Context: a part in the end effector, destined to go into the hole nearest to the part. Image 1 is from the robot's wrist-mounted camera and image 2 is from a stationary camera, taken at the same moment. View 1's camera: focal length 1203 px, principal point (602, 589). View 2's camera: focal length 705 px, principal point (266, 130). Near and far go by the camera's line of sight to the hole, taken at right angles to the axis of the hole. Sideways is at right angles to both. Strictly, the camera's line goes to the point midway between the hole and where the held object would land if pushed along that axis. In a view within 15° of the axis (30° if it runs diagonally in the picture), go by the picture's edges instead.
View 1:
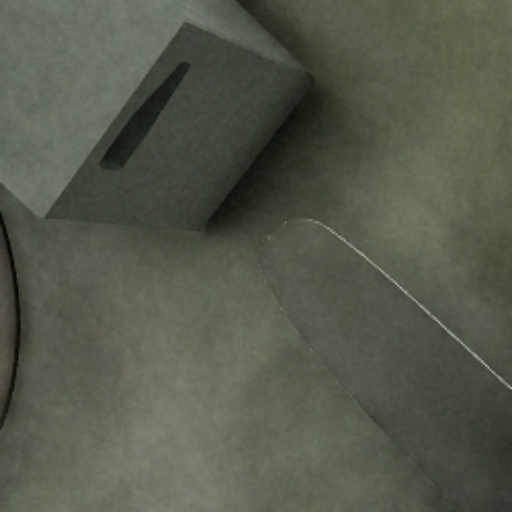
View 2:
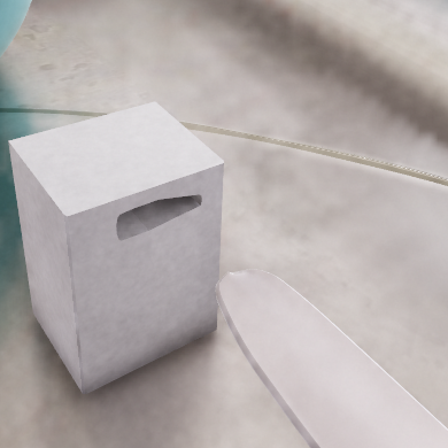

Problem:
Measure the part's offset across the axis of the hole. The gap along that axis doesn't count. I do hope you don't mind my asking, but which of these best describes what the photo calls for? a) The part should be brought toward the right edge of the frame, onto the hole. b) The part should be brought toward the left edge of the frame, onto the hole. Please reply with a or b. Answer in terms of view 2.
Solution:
b
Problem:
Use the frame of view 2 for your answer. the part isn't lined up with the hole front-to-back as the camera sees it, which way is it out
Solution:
forward, toward the camera
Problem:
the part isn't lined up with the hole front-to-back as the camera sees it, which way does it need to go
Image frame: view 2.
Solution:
back, away from the camera
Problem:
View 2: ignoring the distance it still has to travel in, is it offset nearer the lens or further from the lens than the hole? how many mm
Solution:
nearer the lens, 2 mm
